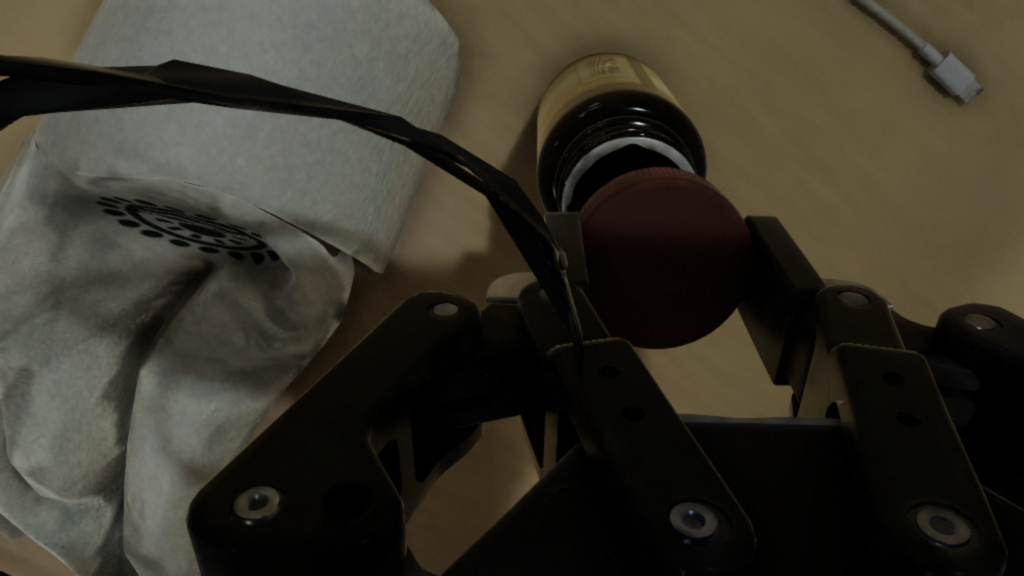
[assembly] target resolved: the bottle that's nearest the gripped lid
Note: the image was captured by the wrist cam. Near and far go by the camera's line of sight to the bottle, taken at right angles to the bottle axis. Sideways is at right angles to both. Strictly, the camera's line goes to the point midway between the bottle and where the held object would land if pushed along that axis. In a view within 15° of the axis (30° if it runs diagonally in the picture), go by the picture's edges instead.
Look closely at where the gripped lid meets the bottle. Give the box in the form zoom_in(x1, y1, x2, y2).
zoom_in(460, 50, 750, 340)
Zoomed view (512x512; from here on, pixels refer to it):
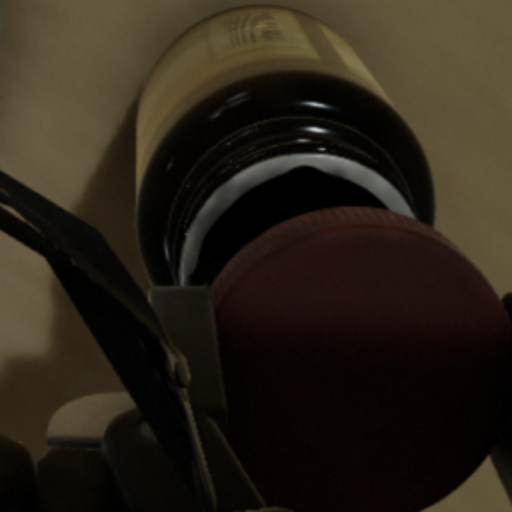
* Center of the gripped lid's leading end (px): [342, 358]
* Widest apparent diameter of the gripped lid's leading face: 313 px
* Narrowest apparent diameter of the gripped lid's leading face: 286 px
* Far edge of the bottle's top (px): [336, 379]
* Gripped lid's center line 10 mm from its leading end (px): [355, 383]
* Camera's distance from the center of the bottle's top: 18.6 cm
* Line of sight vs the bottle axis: 22°
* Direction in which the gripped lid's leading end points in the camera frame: [0.02, -0.36, 0.93]
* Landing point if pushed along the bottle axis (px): [326, 312]
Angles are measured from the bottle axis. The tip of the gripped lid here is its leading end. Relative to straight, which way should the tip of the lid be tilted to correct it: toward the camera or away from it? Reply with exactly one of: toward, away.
toward
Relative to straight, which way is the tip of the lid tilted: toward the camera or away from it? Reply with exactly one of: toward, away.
away
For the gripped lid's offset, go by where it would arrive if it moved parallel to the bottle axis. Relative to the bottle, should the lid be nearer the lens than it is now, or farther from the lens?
Nearer
